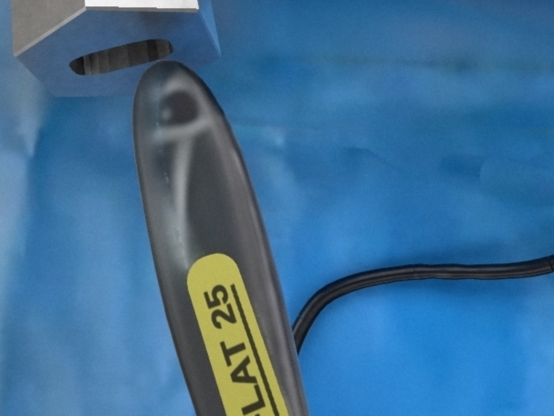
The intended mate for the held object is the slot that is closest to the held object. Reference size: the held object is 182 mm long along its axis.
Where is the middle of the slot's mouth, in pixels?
(121, 57)
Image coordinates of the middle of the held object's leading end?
(160, 62)
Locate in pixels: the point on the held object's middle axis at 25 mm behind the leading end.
(192, 181)
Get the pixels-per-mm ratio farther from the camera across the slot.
2.2
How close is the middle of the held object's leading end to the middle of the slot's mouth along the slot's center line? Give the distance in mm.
3.5 mm
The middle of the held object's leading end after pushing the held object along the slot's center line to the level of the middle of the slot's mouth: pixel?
(158, 47)
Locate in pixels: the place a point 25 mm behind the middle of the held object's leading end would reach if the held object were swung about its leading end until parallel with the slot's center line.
(178, 184)
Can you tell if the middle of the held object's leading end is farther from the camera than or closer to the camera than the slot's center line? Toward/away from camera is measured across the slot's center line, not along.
Closer
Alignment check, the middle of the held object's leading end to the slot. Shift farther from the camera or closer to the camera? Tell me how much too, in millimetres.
2.5 mm farther
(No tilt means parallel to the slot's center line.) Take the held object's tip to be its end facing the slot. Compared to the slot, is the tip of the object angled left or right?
Left.
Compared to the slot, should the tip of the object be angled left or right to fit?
Right.
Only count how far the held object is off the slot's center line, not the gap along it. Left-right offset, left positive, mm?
-7.7 mm
